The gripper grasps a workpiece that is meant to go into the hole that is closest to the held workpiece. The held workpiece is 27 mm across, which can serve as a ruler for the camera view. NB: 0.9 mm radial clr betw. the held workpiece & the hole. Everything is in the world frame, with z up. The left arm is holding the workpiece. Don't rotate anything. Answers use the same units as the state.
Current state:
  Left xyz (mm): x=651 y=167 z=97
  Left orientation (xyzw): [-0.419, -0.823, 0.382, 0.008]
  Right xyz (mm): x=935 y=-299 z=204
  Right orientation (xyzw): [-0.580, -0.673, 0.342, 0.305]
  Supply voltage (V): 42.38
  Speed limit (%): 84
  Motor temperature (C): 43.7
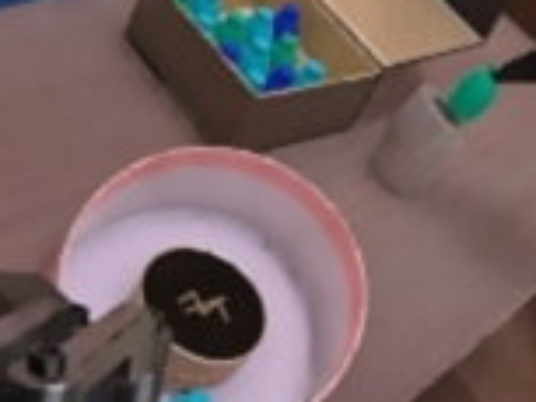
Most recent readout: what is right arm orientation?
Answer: [-0.580, -0.673, 0.342, 0.305]
